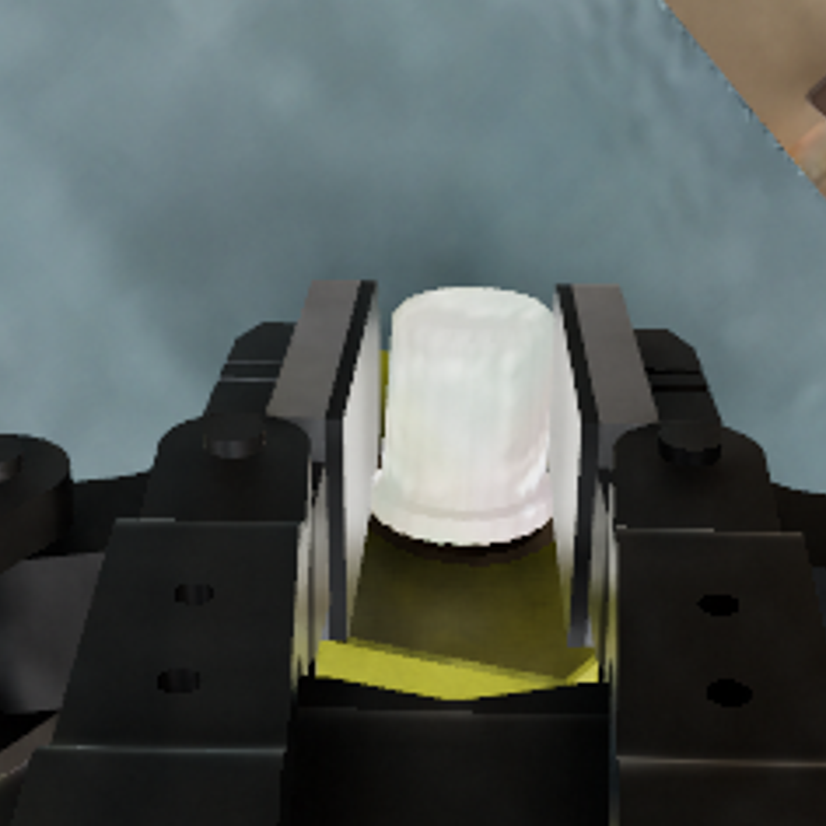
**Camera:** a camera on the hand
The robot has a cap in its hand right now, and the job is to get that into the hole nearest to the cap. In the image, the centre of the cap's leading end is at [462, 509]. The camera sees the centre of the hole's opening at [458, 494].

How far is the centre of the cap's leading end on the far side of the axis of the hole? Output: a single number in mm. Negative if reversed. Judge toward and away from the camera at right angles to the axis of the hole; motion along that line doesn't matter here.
-7.6
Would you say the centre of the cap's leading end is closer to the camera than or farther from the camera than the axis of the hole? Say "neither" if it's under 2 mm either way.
closer
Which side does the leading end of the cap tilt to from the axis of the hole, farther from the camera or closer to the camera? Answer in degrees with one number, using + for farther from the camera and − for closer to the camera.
-14
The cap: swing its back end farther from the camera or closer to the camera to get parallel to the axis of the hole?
closer
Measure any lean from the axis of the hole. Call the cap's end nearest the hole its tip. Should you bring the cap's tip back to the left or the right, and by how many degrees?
The left, 6°
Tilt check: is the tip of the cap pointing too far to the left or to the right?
right
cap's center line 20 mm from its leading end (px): [466, 330]
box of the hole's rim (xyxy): [362, 438, 553, 555]
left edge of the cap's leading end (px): [368, 504]
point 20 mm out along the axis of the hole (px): [480, 344]
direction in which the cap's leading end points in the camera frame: [-0.02, 0.98, 0.19]
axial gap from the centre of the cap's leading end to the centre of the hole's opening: 3.9 mm
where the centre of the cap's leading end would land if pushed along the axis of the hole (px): [457, 537]
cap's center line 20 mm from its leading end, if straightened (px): [485, 352]
